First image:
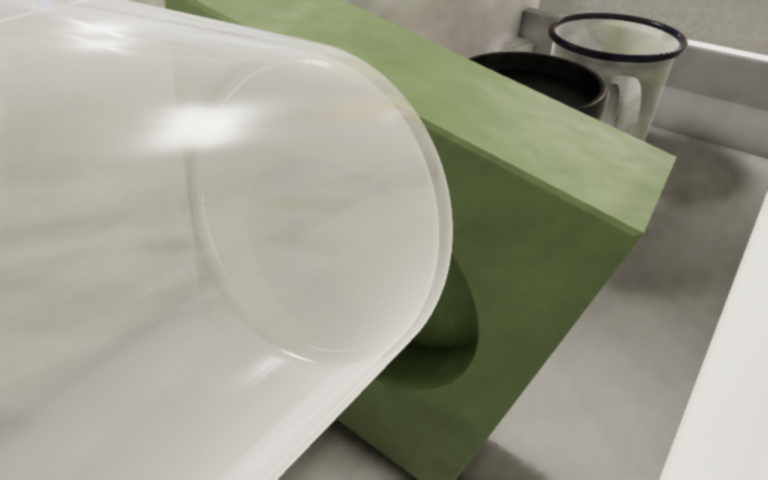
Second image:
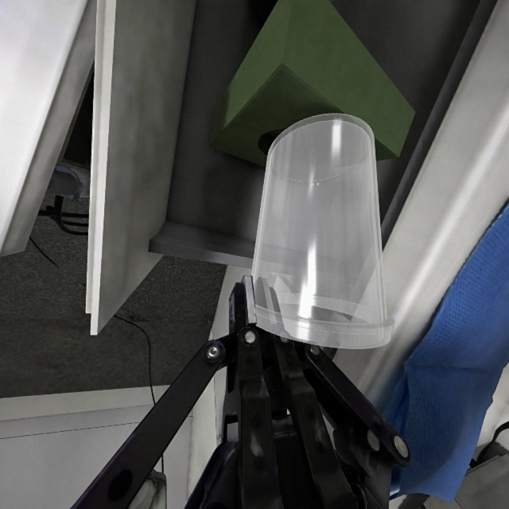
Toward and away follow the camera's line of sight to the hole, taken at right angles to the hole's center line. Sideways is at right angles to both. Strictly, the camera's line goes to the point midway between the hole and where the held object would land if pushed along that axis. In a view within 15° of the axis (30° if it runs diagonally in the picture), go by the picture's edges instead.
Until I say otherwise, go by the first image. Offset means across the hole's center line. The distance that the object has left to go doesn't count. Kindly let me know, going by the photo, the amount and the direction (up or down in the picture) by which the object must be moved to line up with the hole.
Down, 22.5 mm
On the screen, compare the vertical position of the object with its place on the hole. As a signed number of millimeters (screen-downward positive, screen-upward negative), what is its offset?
-22.5 mm
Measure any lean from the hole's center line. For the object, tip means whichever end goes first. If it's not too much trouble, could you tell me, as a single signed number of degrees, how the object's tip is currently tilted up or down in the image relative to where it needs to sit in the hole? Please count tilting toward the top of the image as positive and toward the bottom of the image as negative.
-12°
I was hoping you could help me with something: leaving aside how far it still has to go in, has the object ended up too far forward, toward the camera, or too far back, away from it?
forward
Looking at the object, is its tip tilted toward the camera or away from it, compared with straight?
away
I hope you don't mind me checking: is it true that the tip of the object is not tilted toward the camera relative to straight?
Yes
